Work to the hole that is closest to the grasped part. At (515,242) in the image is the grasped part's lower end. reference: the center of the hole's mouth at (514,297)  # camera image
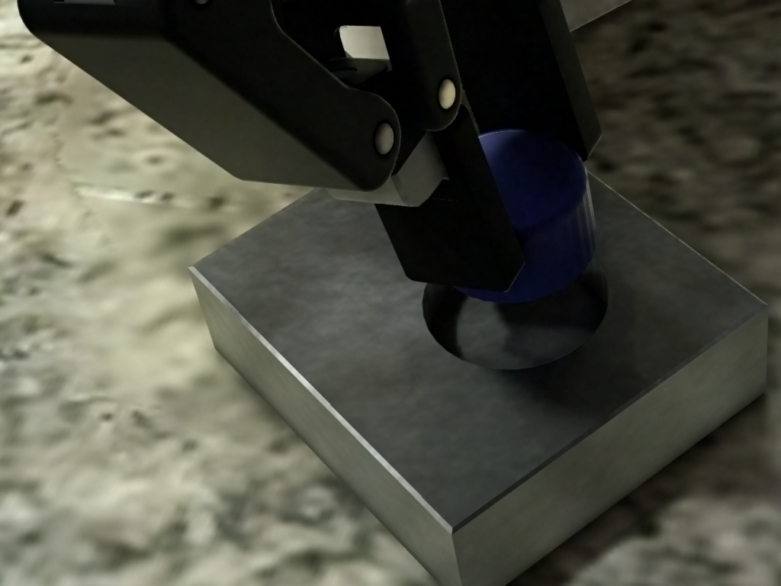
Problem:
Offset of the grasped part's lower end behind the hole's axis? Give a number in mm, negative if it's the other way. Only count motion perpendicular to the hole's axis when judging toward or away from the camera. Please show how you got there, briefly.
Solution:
Bottom at (515,242), hole at (514,297)
Gap along the axis ≈ 7.3 mm
Pushed straight in, it lands at (519,268)
Its miss has a component of 27.3 px away from the viewer
Scale that way ≈ 3.85 px/mm
Offset = 27.3 / 3.85 = 7.1 mm
=> 7.1
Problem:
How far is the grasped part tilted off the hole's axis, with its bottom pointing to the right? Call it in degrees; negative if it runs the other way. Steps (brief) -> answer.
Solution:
Bottom at (515,242)
10 mm back along its center line: (509,205)
If it were straight, that would be at (511,206)
The difference has a component of 2.1 px to the left
At about 5.39 px/mm, that's 2.1 / 5.39 = 0.4 mm
Its top leans asin(0.4 / 10) = 2° that way, so its bottom points to the right
=> 2
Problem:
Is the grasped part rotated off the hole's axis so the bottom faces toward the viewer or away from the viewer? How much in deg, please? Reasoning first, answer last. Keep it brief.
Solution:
If it were straight, the grasped part would be seen about 44° from end-on
It's seen about 45° from end-on
Its top leans 45 - 44 = 1° away from the viewer, so its bottom points toward the viewer
=> 1 degree toward
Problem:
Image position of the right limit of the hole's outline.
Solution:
(608,285)
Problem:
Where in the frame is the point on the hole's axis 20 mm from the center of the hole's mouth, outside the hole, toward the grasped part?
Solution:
(505,224)
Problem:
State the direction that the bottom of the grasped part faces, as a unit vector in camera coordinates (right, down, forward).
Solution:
[0.18, 0.67, 0.72]
